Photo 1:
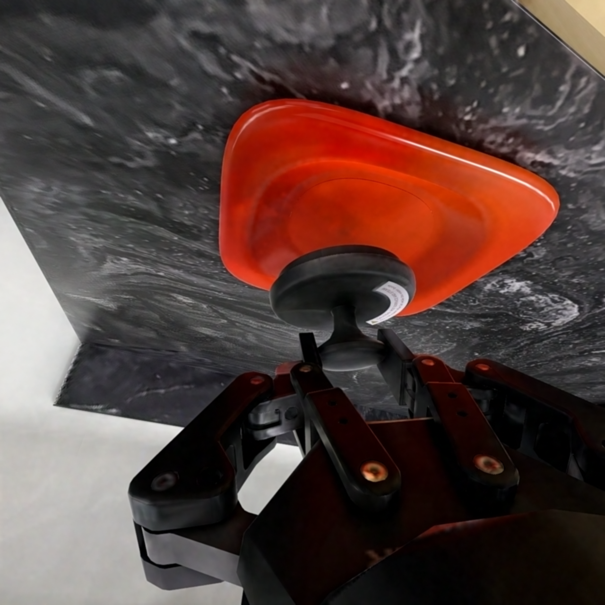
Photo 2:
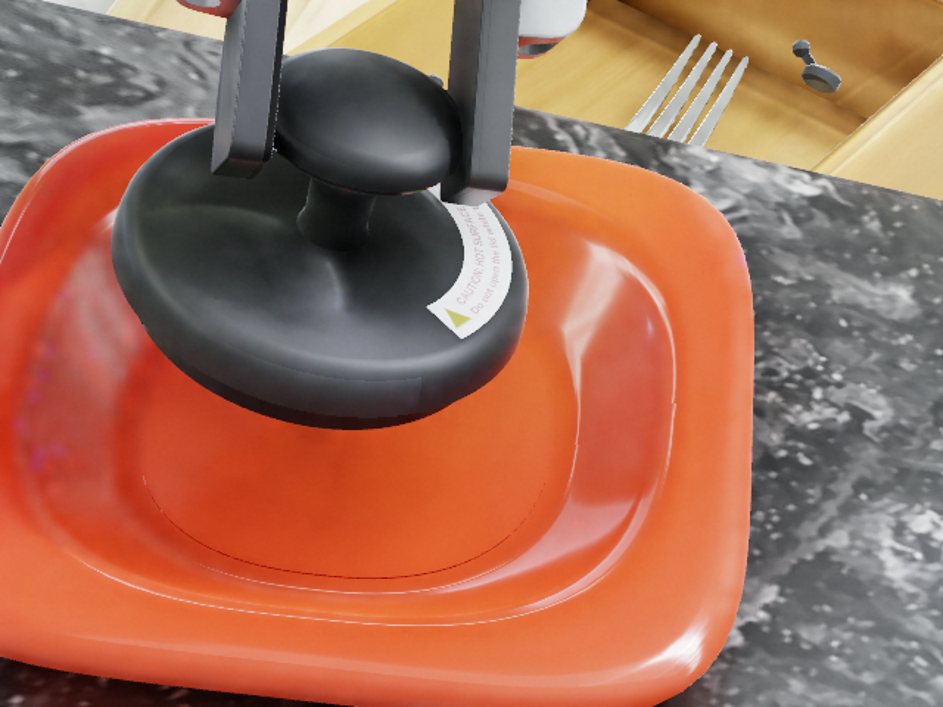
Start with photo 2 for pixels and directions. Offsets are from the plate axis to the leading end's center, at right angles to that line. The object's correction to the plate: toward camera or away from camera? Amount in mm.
Away from camera, 1 mm.

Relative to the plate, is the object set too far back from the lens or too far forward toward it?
Too far forward toward the lens, 1 mm.

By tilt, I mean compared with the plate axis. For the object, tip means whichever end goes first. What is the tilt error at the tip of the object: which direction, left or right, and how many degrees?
Left, 12°

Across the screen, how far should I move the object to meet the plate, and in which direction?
7 mm to the right

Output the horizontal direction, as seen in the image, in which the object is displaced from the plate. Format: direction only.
left

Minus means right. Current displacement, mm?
7 mm
